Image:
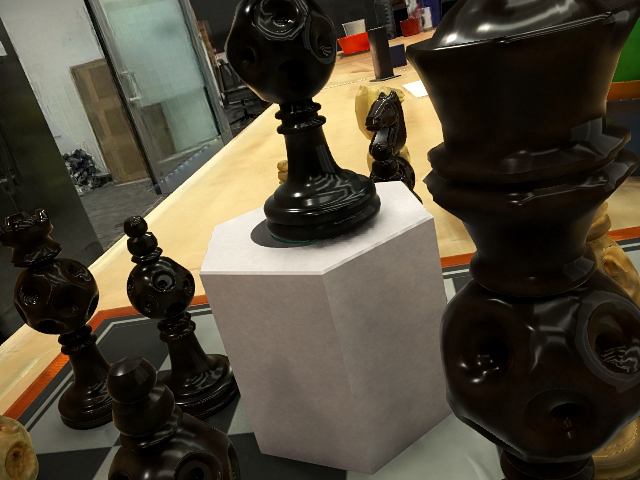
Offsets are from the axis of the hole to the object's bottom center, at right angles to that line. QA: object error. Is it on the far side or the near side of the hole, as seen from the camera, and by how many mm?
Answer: Near side, 6 mm
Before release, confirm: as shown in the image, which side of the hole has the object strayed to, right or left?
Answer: Right
